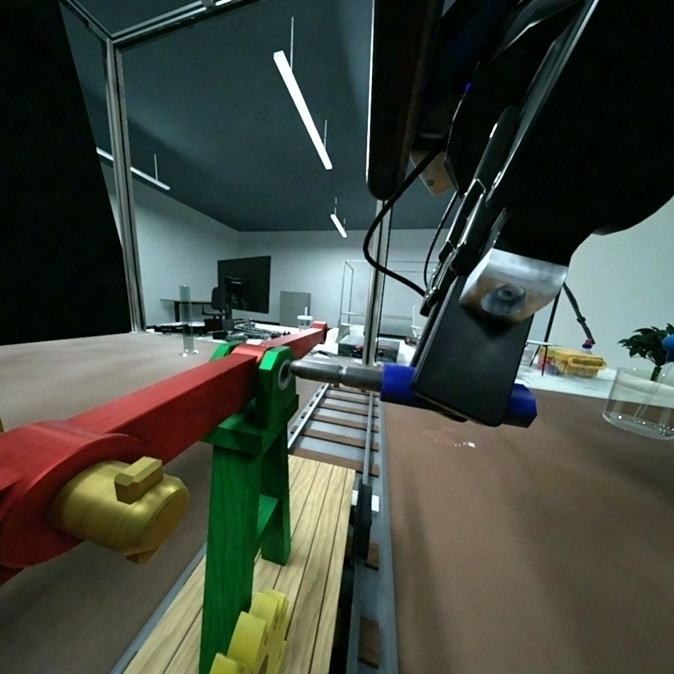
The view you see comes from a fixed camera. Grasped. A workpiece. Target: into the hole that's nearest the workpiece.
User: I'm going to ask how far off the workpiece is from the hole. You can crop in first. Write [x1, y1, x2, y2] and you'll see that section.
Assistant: [260, 280, 410, 430]
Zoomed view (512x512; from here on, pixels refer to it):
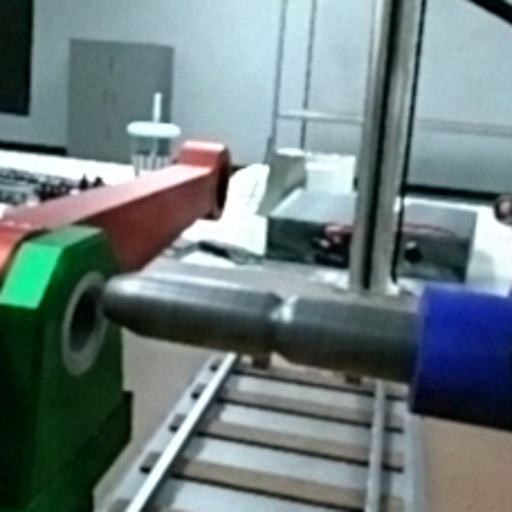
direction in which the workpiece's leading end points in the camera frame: [-0.98, -0.13, 0.17]
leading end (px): (111, 297)
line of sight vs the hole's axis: 66 degrees
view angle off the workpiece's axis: 69 degrees

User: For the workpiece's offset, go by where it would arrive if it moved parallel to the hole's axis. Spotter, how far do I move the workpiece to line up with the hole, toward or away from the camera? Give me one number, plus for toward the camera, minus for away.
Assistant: -8.0 mm

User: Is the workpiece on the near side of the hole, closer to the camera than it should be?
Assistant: Yes
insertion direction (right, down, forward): [-0.98, -0.11, 0.18]
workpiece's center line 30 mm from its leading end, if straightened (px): (402, 340)

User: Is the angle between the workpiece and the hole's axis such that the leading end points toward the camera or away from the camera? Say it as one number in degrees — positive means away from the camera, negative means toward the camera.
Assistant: -1
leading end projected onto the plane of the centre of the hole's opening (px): (61, 289)
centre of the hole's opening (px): (86, 322)
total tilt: 1 degree
